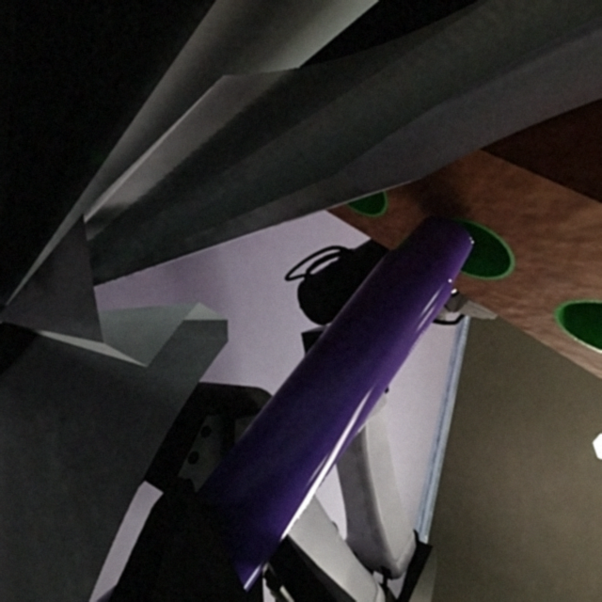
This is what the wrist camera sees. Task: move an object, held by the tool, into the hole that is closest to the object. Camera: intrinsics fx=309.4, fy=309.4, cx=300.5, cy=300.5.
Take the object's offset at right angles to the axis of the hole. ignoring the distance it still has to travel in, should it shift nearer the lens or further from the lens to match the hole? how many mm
further from the lens, 10.4 mm
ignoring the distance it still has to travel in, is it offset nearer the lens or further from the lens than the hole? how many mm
nearer the lens, 10.4 mm
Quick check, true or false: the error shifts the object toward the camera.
True
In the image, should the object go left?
No
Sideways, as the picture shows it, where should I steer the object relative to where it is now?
Further right
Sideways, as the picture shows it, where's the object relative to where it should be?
Too far left
